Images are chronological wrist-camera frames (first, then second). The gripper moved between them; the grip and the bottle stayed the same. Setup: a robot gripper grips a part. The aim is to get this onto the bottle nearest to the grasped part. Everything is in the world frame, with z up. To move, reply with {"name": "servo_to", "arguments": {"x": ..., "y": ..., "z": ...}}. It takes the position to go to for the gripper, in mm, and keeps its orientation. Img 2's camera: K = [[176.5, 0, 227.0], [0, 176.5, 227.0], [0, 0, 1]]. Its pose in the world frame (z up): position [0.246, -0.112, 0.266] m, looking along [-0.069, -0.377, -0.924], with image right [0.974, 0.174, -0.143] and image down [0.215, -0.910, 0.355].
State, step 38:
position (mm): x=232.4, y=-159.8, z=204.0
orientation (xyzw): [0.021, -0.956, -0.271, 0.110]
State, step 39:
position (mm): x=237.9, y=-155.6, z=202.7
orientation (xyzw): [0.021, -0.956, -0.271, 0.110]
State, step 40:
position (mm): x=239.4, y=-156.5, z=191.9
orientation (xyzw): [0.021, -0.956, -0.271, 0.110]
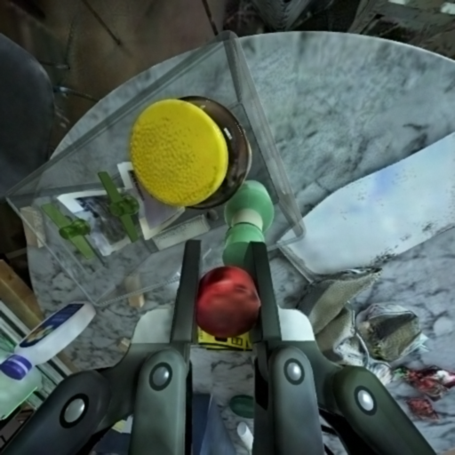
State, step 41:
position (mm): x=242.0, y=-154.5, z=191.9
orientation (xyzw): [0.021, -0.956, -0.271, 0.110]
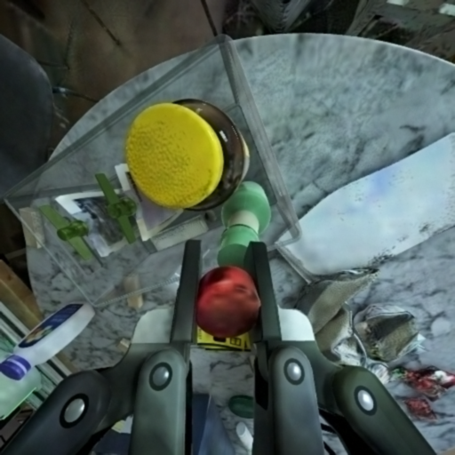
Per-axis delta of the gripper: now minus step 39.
x=4.1, y=1.1, z=-10.8
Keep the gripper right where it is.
{"name": "servo_to", "arguments": {"x": 242.0, "y": -154.5, "z": 191.9}}
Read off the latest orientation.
[0.021, -0.956, -0.271, 0.110]
